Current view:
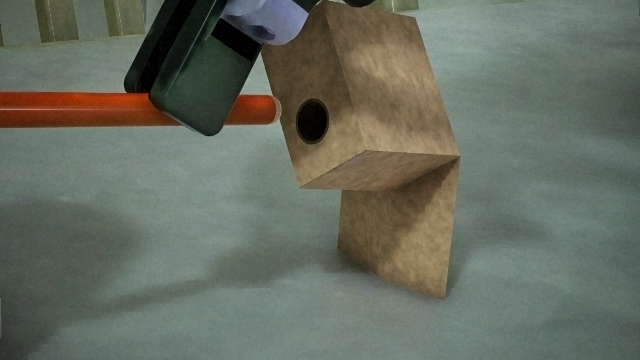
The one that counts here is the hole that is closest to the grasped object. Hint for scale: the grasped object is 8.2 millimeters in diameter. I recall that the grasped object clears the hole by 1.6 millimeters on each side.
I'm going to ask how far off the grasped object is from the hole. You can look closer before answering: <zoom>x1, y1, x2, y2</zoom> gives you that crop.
<zoom>230, 70, 360, 200</zoom>
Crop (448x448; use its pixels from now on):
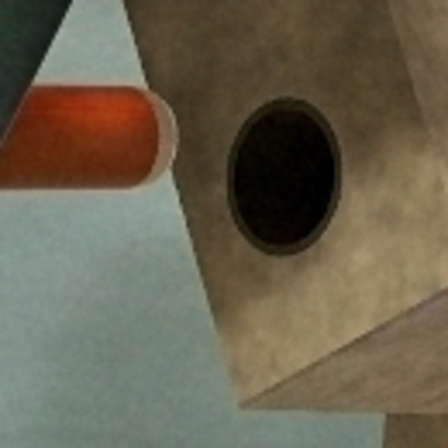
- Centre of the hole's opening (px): (283, 177)
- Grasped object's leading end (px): (147, 137)
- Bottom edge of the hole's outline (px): (277, 246)
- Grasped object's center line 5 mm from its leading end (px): (100, 137)
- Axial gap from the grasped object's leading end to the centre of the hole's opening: 1.7 cm
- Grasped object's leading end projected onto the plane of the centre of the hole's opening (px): (291, 150)
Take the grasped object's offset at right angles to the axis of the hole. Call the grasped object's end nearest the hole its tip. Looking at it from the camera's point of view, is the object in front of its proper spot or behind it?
front
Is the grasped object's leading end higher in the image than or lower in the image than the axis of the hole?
Higher
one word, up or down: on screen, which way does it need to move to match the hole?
down
